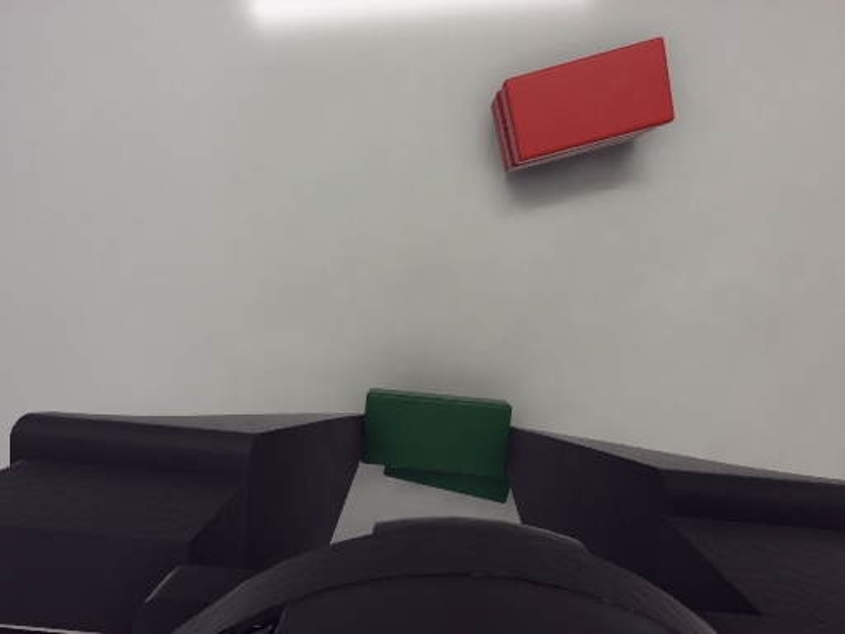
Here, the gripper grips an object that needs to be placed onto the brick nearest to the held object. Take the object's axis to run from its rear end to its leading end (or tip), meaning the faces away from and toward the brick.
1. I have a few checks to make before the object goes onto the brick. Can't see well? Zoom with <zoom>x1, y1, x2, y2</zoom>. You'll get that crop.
<zoom>330, 250, 620, 540</zoom>
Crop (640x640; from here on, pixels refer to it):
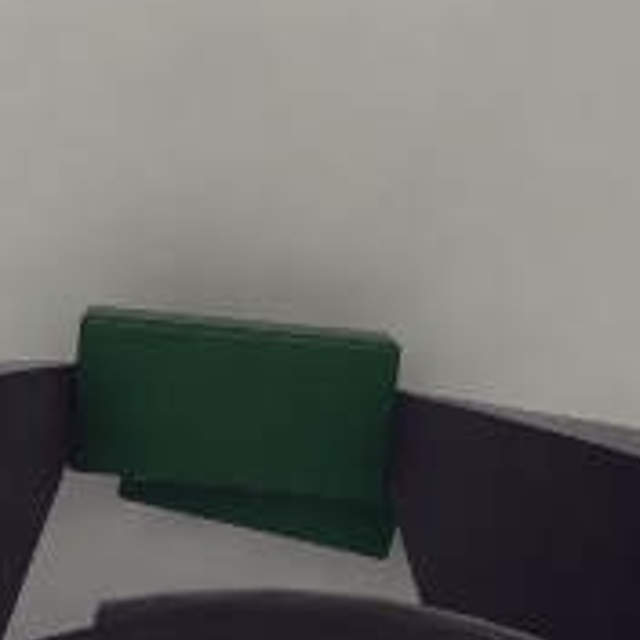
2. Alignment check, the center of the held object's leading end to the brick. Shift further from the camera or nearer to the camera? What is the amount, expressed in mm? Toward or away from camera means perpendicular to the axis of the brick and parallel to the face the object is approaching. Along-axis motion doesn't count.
further, 15.7 mm
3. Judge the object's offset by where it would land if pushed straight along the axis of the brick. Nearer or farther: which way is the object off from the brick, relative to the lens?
Nearer
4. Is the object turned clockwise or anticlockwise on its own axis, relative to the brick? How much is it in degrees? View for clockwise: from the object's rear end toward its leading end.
anticlockwise, 8.7 degrees
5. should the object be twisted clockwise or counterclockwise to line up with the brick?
clockwise
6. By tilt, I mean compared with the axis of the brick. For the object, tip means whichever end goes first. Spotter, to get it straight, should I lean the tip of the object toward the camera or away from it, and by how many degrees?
Toward the camera, 6.4°
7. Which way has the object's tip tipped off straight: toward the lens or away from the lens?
Away from the lens, by 6.4°.
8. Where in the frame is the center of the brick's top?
(269, 469)
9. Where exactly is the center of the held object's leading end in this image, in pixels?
(232, 392)
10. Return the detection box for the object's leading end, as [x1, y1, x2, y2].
[73, 302, 393, 482]
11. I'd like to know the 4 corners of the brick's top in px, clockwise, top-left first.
(146, 369), (429, 436), (388, 566), (113, 501)
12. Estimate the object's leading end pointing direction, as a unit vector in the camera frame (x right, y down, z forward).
[0.02, -0.07, 1.00]
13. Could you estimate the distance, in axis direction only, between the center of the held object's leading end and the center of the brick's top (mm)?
7.1 mm
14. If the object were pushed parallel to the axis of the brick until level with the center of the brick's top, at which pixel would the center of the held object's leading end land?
(232, 371)
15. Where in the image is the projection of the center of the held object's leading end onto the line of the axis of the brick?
(272, 495)
